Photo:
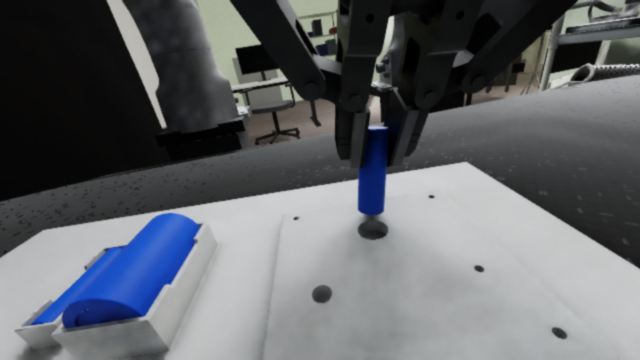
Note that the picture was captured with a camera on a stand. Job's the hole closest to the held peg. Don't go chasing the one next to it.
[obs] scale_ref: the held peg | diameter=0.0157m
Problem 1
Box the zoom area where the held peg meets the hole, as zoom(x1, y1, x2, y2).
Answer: zoom(290, 110, 440, 260)
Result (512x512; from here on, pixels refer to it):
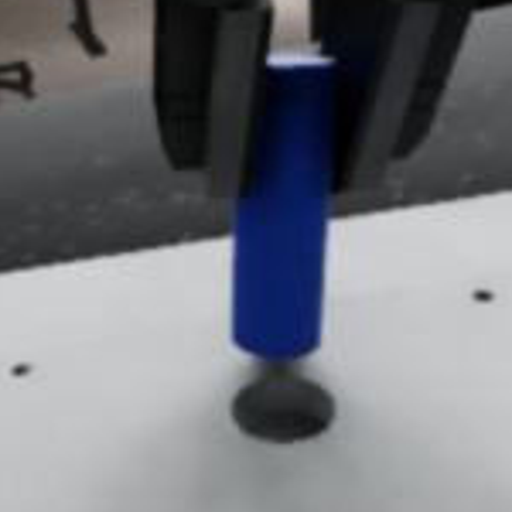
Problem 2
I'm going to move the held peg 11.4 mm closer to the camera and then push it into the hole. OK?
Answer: Not yet. Tilt the held peg's top 6° left and 10° closer to the camera, pivoting on its bottom. Then make that move, and push it straight in.
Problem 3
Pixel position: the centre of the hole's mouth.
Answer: (282, 407)
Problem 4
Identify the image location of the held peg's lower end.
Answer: (275, 341)
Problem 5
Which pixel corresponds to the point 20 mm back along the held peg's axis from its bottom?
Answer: (279, 233)
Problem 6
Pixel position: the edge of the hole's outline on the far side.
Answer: (280, 376)
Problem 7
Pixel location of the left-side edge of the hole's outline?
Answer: (230, 408)
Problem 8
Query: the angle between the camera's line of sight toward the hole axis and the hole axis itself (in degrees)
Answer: 52
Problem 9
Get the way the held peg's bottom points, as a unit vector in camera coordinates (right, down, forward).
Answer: [0.03, 0.95, 0.30]
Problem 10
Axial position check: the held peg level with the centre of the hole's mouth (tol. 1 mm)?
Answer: No
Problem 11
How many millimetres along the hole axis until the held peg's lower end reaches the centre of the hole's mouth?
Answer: 5.7 mm
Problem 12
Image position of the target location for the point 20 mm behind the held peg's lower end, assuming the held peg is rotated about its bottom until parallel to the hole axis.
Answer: (268, 241)
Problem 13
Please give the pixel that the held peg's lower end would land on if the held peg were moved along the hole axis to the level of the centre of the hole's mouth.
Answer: (277, 367)
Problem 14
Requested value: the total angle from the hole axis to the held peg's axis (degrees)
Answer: 11
